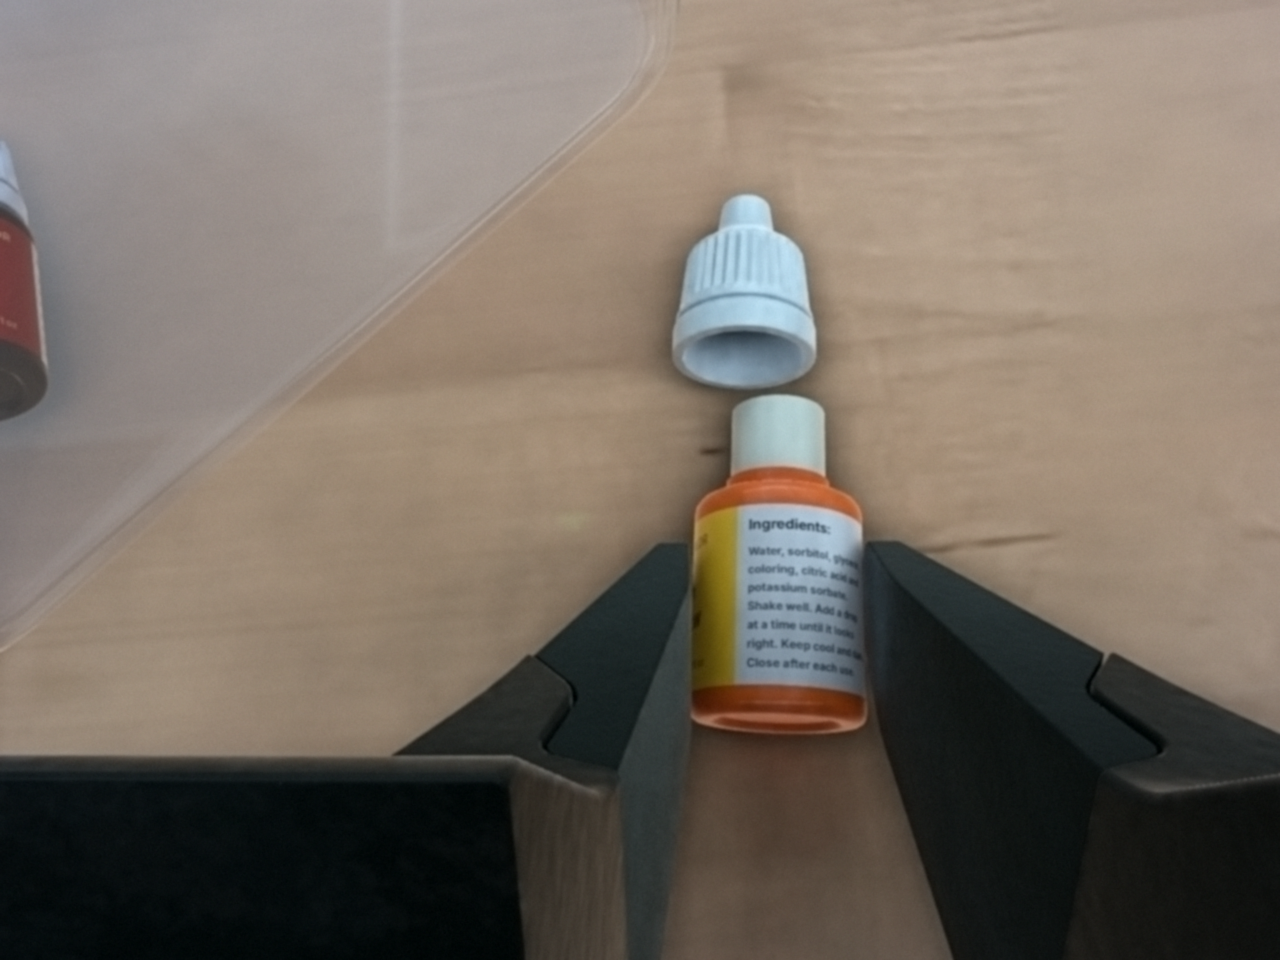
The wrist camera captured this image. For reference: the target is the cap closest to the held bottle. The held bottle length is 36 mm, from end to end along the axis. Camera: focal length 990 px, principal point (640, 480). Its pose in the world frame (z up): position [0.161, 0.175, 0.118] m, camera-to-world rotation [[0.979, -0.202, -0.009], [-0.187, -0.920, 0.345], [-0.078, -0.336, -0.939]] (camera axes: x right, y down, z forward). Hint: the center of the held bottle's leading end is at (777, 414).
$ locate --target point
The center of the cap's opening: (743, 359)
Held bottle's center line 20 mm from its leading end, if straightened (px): (777, 578)
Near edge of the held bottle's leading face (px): (778, 394)
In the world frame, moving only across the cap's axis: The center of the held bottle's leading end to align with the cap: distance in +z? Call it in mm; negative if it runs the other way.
+1.5
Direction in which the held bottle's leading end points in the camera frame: [0.05, -0.94, 0.35]
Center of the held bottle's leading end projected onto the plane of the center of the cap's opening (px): (778, 365)
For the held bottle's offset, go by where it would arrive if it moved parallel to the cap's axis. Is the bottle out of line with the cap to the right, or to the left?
right
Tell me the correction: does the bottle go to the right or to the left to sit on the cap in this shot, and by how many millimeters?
To the left, 4.2 millimeters
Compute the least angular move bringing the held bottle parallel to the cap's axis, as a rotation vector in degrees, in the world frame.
[1, 0, 0]
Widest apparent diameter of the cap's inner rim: 121 px
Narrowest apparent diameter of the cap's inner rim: 54 px
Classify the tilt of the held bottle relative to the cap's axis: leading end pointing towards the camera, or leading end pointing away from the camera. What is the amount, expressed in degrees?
1 degree away
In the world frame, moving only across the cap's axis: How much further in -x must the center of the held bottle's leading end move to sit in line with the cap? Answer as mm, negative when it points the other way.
+4.1
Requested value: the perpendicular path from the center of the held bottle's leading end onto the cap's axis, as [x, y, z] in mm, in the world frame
[-4.1, 1.0, 1.5]
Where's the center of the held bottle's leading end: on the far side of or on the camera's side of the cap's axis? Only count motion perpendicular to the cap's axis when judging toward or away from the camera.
Far side
